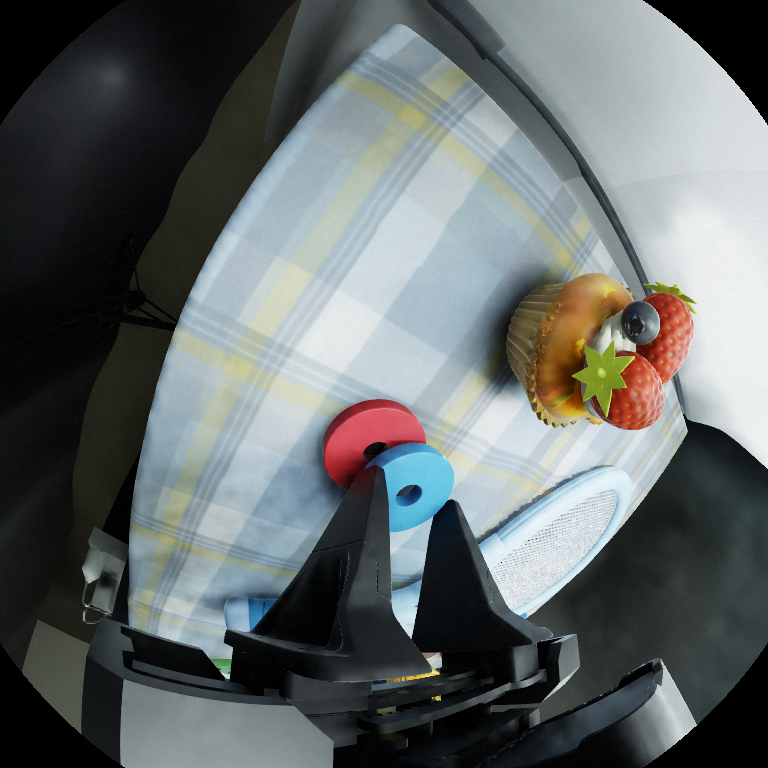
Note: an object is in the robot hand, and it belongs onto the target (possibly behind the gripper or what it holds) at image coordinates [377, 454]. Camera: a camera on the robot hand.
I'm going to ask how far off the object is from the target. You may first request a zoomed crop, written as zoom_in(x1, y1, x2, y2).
zoom_in(230, 290, 500, 560)
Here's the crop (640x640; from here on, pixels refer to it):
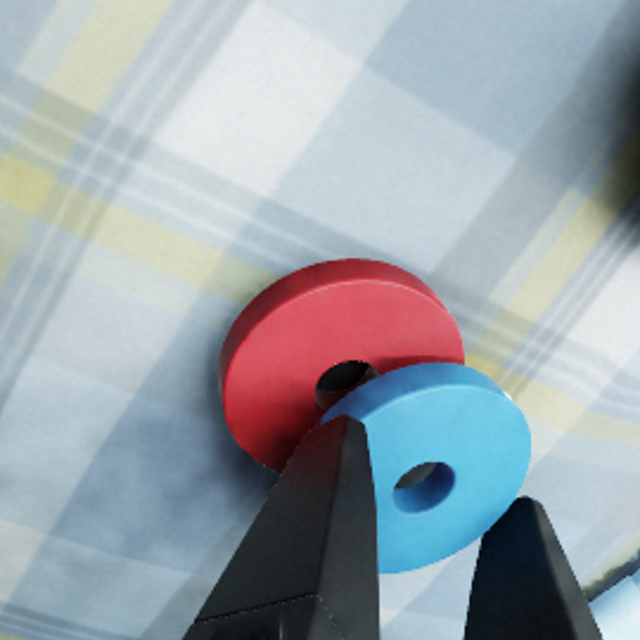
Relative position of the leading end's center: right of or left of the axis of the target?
Right
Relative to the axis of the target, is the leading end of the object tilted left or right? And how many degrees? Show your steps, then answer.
Leading end at (407, 462)
10 mm back along its center line: (429, 496)
If it were straight, that would be at (425, 499)
The difference has a component of 4.6 px right
At about 5.75 px/mm, that's 4.6 / 5.75 = 0.8 mm
Its rear end leans asin(0.8 / 10) = 5° that way, so its leading end points left
Final answer: Left, 5°
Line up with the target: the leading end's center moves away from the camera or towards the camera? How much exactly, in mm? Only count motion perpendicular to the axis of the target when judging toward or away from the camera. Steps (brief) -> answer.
Leading end at (407, 462), target at (348, 389)
Gap along the axis ≈ 5.0 mm
Pushed straight on, it lands at (399, 445)
Its miss has a component of 71.4 px away from the camera
Scale that way ≈ 4.01 px/mm
Offset = 71.4 / 4.01 = 17.8 mm
Final answer: Towards, 17.8 mm
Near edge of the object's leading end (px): (369, 378)
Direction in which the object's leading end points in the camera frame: [-0.34, -0.36, 0.87]
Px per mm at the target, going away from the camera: 4.4
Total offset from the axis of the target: 18.3 mm
